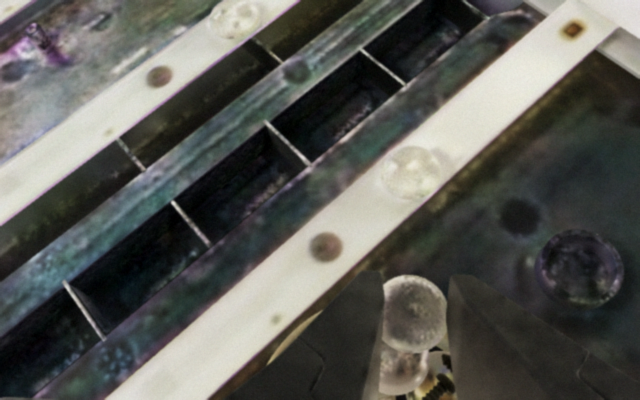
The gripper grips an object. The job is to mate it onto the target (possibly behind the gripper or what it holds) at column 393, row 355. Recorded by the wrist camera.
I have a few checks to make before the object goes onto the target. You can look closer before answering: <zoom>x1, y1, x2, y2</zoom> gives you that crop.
<zoom>260, 170, 490, 400</zoom>
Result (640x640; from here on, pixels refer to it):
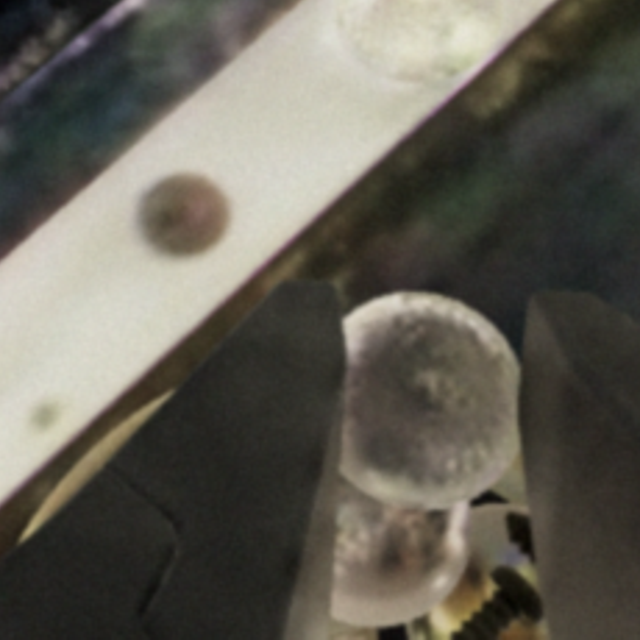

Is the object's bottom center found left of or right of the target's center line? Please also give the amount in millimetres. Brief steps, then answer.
Bottom at (417, 400), target at (371, 515)
Gap along the axis ≈ 8.5 mm
Pushed straight on, it lands at (411, 425)
Its miss has a component of 44.6 px right
Scale that way ≈ 12.99 px/mm
Offset = 44.6 / 12.99 = 3.4 mm
Answer: 3.4 mm right

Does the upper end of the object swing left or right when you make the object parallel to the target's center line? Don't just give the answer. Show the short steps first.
Bottom at (417, 400)
10 mm back along its center line: (437, 375)
If it were straight, that would be at (425, 366)
The difference has a component of 10.8 px right
At about 14.94 px/mm, that's 10.8 / 14.94 = 0.7 mm
Its upper end leans asin(0.7 / 10) = 4° that way, so its bottom points left
Answer: Left

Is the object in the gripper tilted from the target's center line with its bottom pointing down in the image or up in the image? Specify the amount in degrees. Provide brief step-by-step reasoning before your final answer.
Bottom at (417, 400)
10 mm back along its center line: (437, 375)
If it were straight, that would be at (425, 366)
The difference has a component of 9.6 px down in the image
At about 14.62 px/mm, that's 9.6 / 14.62 = 0.7 mm
Its upper end leans asin(0.7 / 10) = 4° that way, so its bottom points up in the image
Answer: 4° up

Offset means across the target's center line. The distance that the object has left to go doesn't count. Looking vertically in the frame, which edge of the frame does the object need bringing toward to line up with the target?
The bottom edge

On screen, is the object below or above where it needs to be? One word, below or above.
above
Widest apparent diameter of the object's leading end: 222 px
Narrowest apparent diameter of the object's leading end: 209 px
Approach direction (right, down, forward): [0.09, 0.41, 0.91]
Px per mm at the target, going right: 13.1
